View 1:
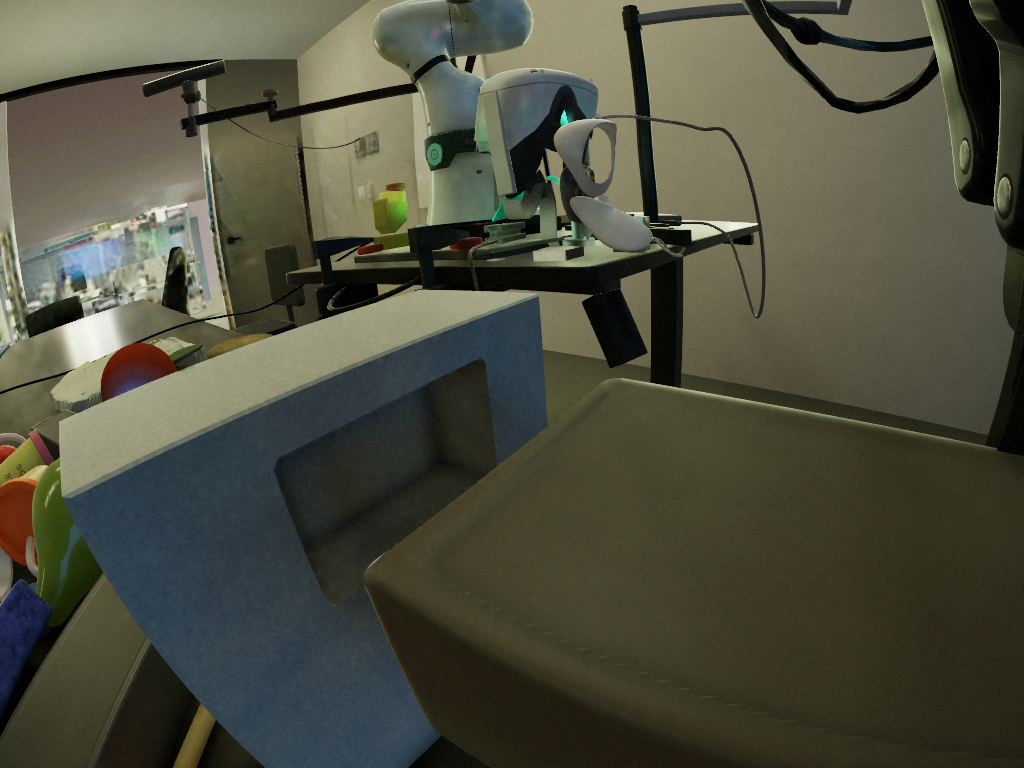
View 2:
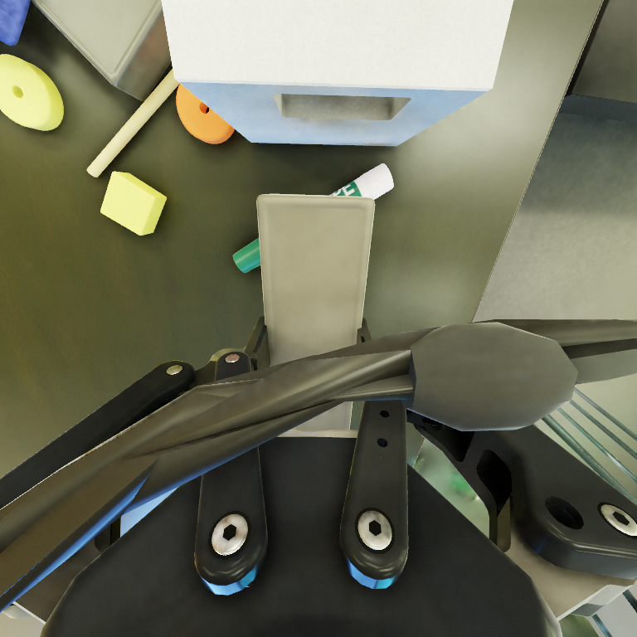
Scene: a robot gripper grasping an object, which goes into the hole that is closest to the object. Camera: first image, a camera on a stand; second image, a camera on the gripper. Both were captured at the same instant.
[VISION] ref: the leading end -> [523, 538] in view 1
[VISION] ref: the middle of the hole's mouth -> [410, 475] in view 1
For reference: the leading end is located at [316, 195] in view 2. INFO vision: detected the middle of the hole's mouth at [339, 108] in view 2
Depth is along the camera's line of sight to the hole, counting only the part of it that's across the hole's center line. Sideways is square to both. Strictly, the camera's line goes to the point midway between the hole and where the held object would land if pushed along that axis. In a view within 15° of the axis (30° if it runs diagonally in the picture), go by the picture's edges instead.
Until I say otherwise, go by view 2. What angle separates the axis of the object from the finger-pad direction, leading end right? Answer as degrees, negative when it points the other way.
0
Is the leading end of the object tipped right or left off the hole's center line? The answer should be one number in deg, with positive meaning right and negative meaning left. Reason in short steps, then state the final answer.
Leading end at [316, 195]
50 mm back along its center line: [314, 303]
If it were straight, that would be at [314, 304]
The difference has a component of 0.9 px left
At about 1.96 px/mm, that's 0.9 / 1.96 = 0.5 mm
Its tail end leans asin(0.5 / 50) = 1° that way, so its leading end points right
=> 1
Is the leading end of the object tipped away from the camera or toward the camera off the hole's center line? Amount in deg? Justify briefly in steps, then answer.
If it were straight, the object would be seen about 90° from end-on
It's seen about 91° from end-on
Its tail end leans 91 - 90 = 1° away from the camera, so its leading end points toward the camera
=> Toward, 1 degree
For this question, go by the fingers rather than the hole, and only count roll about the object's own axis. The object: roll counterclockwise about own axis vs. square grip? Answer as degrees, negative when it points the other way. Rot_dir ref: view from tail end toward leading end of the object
1
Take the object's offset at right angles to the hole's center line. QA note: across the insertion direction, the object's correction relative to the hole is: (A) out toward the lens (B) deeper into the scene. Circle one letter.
B
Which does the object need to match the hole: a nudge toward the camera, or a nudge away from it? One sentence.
It needs a nudge away from the camera.
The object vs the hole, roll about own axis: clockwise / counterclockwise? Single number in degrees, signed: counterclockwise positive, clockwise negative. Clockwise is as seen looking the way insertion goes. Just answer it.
1
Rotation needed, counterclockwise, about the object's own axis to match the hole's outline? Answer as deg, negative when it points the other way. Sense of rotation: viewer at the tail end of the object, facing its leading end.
-1
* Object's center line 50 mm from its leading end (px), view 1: [929, 657]
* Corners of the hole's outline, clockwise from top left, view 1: [270, 461], [484, 355], [499, 481], [331, 610]
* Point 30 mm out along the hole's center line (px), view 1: [553, 529]
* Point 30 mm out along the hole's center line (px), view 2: [335, 193]
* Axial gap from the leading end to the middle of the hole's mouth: 31.1 mm
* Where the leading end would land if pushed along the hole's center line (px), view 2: [317, 104]
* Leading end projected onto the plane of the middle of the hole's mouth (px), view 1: [368, 473]
